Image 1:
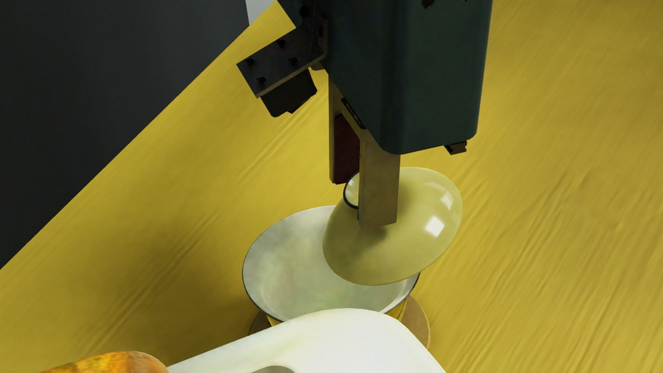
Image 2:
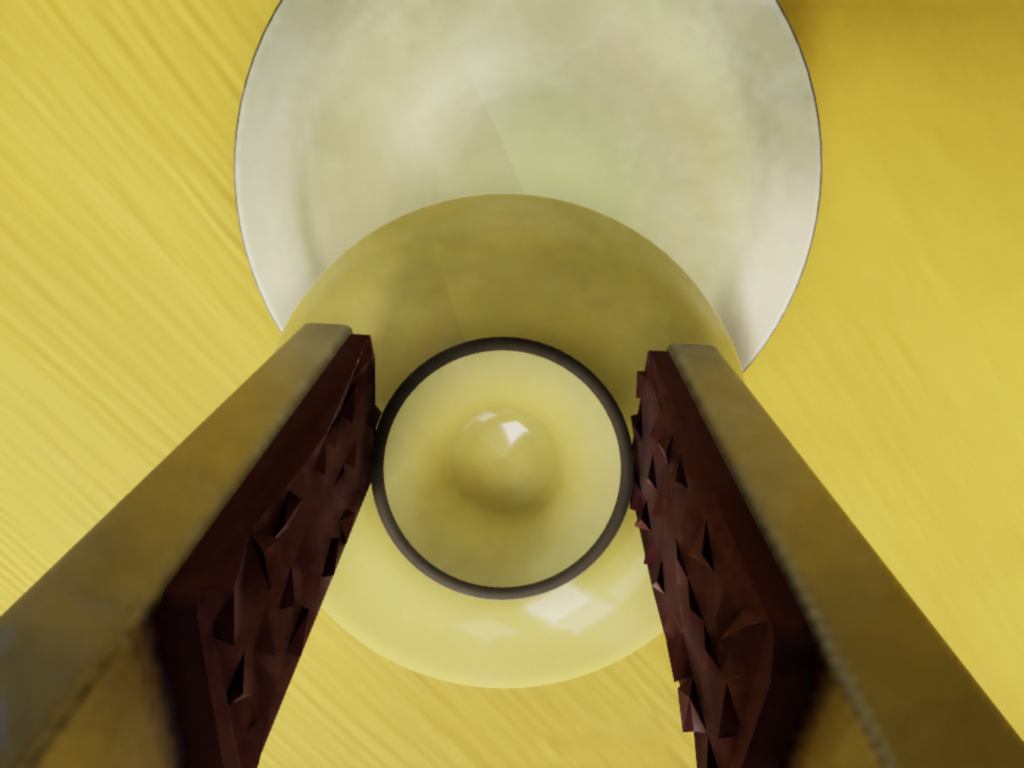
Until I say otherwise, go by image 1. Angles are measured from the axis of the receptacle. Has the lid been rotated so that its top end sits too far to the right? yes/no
no
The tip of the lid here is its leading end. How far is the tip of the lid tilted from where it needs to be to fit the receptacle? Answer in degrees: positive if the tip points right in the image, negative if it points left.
+18°
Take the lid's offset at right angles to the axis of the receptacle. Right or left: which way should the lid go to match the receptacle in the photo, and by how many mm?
Left, 32.1 mm
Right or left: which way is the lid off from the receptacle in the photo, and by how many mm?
Right, 32.1 mm
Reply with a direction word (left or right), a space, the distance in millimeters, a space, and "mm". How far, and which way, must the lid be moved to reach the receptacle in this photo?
left 32.1 mm
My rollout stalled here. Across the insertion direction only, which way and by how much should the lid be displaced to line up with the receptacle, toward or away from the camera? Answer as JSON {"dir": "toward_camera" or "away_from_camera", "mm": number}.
{"dir": "toward_camera", "mm": 9.2}
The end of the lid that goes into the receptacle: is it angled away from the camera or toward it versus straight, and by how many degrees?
Away from the camera, 5°
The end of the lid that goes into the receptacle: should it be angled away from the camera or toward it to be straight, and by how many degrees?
Toward the camera, 5°
